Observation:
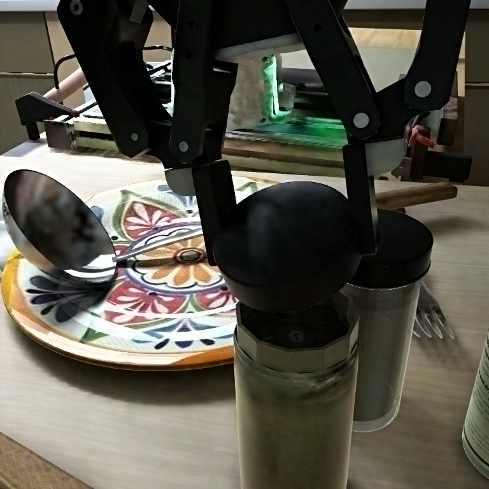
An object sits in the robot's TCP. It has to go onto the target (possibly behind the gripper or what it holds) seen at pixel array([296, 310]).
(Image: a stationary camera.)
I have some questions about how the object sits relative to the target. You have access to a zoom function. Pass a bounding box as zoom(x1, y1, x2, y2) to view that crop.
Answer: zoom(160, 150, 400, 390)
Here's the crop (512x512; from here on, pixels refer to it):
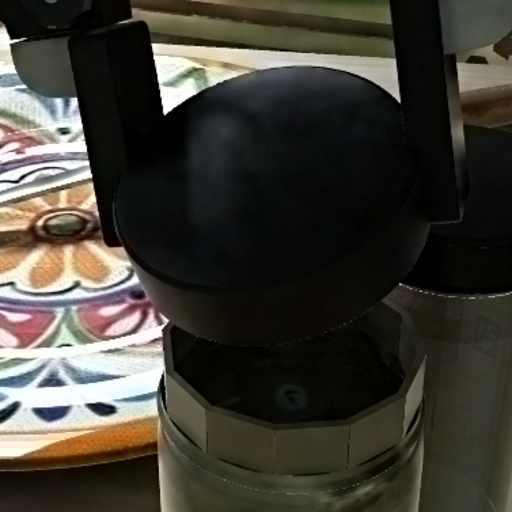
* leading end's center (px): (279, 222)
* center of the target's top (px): (291, 341)
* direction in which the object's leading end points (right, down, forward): [0.30, 0.67, 0.68]
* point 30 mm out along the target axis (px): (294, 189)

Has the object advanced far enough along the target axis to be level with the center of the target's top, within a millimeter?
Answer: no
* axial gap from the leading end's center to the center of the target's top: 19.1 mm
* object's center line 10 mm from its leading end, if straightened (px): (280, 170)
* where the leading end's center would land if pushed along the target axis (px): (278, 315)

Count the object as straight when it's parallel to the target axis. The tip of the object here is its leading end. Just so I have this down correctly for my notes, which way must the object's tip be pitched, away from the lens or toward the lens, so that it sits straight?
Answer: Toward

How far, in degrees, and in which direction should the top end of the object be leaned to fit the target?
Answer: 14° to the right

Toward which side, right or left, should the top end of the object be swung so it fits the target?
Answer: right

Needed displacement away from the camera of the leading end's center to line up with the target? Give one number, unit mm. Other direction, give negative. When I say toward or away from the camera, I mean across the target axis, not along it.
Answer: -7.6

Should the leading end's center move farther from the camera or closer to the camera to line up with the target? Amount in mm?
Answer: 7.6 mm closer
